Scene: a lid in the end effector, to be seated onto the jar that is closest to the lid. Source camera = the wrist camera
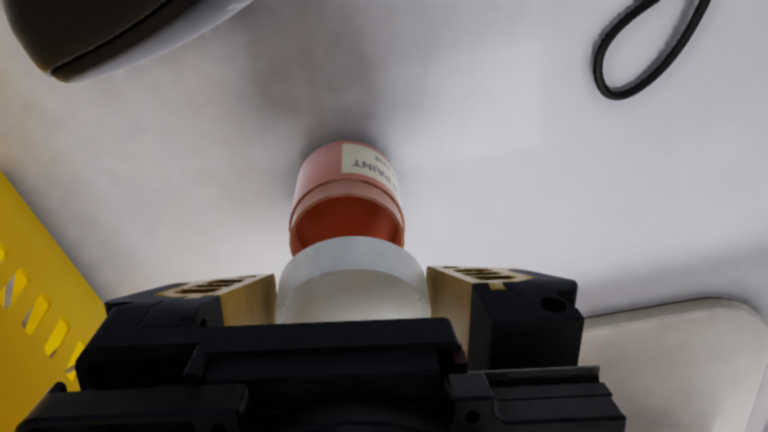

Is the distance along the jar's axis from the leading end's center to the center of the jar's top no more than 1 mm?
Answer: no
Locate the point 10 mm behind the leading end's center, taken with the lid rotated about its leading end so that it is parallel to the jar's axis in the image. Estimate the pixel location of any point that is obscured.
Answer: (353, 308)
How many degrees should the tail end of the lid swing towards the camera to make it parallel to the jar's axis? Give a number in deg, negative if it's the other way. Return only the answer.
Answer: 9
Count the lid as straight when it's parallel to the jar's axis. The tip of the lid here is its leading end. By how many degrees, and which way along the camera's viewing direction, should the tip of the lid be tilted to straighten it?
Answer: 9° away from the camera
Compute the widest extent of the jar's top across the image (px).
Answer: 116
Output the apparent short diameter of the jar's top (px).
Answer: 96
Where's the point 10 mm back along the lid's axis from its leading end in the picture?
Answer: (353, 311)
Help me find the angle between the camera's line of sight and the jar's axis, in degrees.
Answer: 34
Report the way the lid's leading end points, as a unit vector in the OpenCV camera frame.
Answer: [-0.07, -0.63, 0.77]
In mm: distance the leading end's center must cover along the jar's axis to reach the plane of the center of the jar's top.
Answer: 30.1 mm
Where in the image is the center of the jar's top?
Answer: (347, 243)
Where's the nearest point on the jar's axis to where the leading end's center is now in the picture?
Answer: (347, 289)
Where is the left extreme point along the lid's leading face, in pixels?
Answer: (278, 291)
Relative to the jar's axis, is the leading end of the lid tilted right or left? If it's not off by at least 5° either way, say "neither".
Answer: neither
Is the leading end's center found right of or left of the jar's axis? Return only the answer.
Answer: right
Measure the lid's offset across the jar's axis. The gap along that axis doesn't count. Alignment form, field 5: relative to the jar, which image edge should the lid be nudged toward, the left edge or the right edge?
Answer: Left edge
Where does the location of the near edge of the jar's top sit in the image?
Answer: (347, 192)
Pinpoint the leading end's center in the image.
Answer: (353, 290)
